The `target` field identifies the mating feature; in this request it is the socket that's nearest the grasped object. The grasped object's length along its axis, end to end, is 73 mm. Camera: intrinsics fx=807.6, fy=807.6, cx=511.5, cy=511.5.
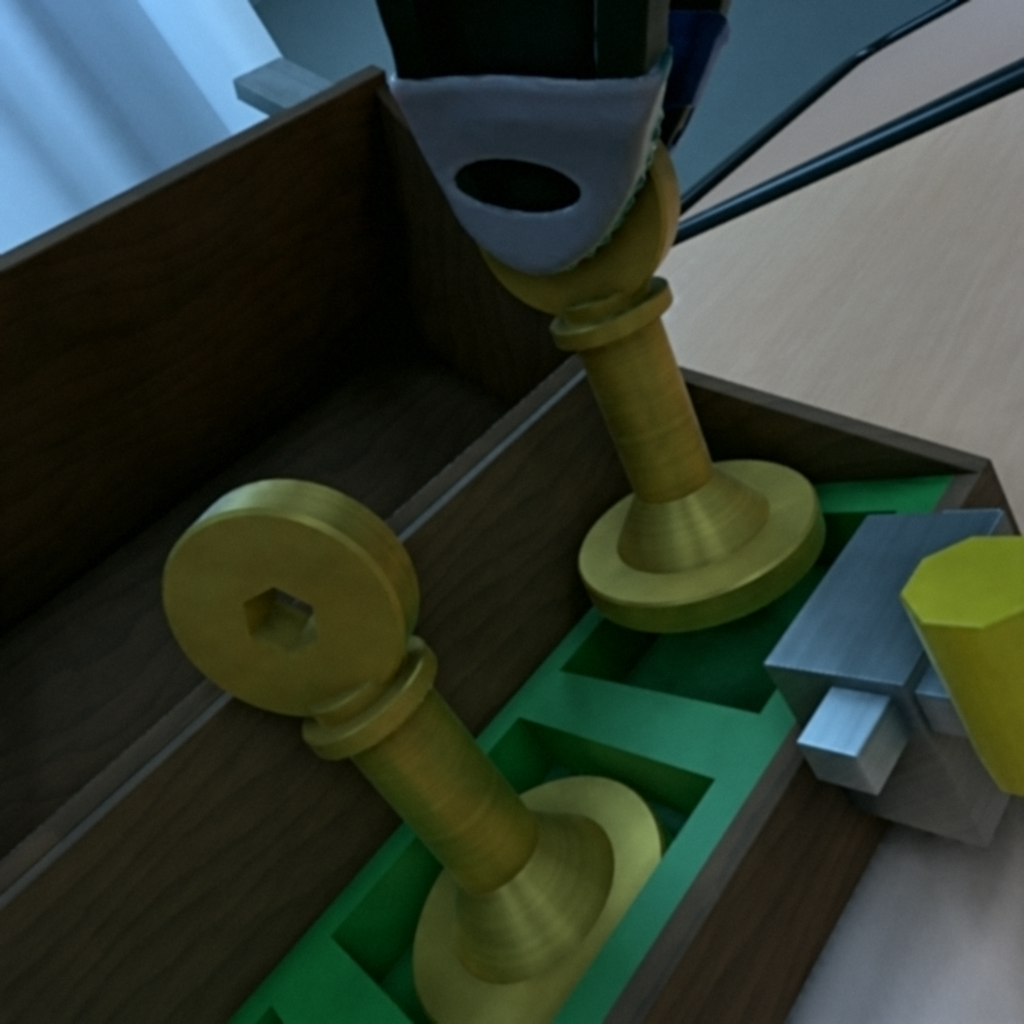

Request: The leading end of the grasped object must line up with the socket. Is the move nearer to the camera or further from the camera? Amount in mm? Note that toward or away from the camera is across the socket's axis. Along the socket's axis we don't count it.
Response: nearer, 4.5 mm
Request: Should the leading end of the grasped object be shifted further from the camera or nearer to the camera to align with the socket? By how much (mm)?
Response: nearer, 4.5 mm
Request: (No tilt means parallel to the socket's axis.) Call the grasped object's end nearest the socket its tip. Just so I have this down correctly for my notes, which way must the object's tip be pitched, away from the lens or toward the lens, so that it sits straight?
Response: Toward
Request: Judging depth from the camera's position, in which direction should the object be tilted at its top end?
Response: Away from the camera's position
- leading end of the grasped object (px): (701,553)
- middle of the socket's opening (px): (718,595)
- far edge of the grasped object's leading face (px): (672,502)
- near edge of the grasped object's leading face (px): (739,620)
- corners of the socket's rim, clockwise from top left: (690,516), (899,509), (760,715), (557,671)
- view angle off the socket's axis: 58°
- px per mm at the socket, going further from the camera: 3.3
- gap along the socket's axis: 5.8 mm
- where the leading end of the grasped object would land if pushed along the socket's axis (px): (716,579)
